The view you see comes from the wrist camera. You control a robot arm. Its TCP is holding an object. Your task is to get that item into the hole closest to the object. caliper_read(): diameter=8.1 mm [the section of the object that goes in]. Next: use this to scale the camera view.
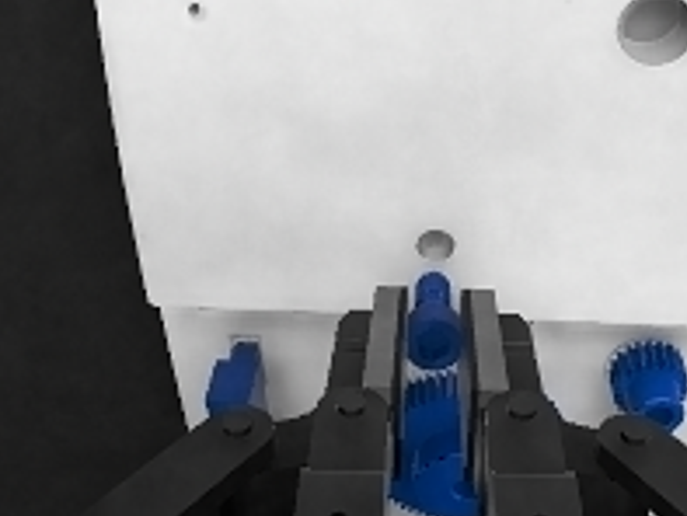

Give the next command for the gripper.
Swing the object's rear end 13 deg away from the camera, pivoting on its leading end. Move the object 6.1 mm toward the camera. Then slide it straight in.
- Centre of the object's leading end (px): [433, 287]
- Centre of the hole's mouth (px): [435, 246]
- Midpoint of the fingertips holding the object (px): [433, 343]
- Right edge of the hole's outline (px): [454, 246]
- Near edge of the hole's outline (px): [436, 230]
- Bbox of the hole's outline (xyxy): [416, 230, 454, 261]
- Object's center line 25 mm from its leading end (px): [433, 338]
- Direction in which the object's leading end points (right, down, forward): [-0.05, -0.47, 0.88]
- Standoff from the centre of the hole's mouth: 8.2 mm
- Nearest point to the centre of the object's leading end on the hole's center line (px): [434, 266]
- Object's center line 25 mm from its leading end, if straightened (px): [431, 359]
